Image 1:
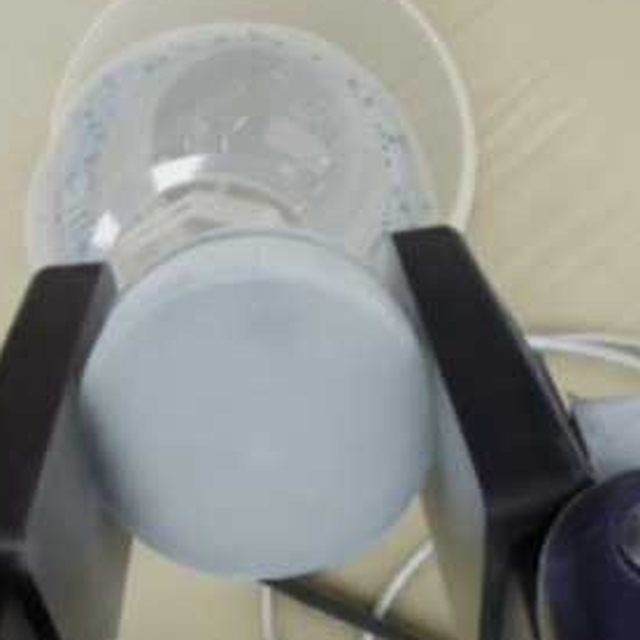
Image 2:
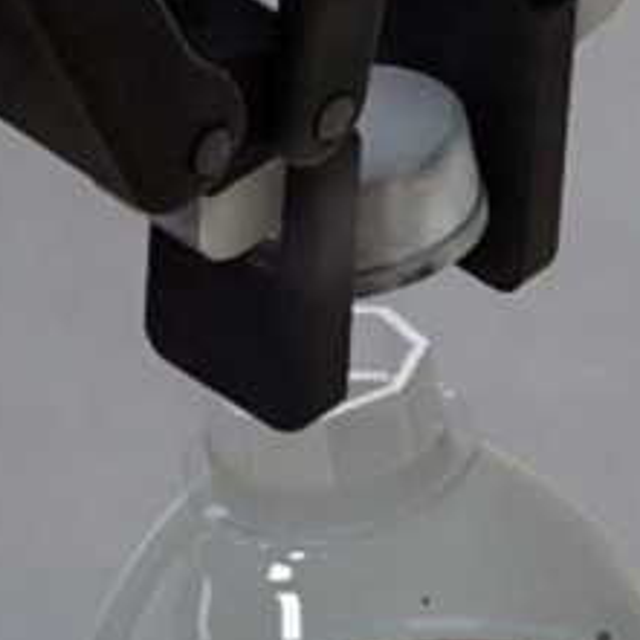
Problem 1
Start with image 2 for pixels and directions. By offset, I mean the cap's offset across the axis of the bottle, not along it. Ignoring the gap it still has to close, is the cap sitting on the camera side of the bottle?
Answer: No

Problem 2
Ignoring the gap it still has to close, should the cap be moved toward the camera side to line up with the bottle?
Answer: Yes

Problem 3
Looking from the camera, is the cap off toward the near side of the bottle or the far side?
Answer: Far side

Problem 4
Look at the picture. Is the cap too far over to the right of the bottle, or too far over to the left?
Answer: right

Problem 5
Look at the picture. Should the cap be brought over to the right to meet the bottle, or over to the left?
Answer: left

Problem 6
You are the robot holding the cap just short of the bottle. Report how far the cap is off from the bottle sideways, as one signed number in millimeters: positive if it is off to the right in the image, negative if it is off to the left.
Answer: +5.5 mm
